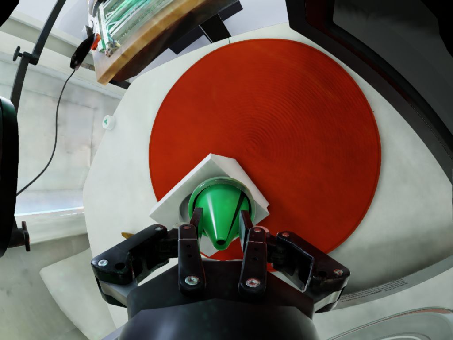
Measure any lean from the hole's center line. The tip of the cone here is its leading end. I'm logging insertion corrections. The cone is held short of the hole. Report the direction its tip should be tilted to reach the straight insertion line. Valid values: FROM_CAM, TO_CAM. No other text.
TO_CAM

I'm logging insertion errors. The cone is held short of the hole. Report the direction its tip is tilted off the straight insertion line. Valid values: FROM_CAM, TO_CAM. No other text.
FROM_CAM

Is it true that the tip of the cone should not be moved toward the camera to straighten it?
No

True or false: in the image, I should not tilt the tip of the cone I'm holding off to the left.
False

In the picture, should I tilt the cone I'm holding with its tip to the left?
Yes

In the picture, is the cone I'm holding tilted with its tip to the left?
No

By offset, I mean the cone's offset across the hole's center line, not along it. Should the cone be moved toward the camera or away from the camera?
away from the camera

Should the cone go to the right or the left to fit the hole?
It should go to the left.
